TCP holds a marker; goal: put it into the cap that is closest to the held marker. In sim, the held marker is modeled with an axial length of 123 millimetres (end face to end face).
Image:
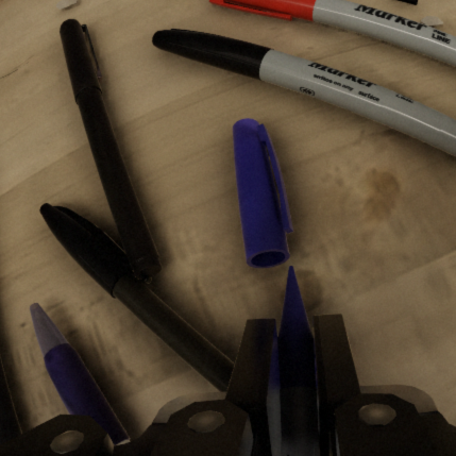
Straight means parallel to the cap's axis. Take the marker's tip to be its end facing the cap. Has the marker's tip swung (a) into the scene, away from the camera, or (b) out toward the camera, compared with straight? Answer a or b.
a
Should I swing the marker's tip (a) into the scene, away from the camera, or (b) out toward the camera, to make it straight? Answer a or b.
b
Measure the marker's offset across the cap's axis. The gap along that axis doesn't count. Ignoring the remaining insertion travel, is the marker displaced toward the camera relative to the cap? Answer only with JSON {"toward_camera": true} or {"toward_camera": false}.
{"toward_camera": true}
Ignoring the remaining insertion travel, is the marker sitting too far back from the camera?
No.
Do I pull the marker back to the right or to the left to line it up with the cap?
left
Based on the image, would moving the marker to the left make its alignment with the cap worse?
No
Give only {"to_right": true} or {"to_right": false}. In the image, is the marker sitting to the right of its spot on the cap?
{"to_right": true}
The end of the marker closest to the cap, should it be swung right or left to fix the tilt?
It should be swung left.
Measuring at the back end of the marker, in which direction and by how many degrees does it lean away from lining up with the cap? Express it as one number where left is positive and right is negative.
+7°
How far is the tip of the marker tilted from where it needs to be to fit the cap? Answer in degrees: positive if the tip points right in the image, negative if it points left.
+7°
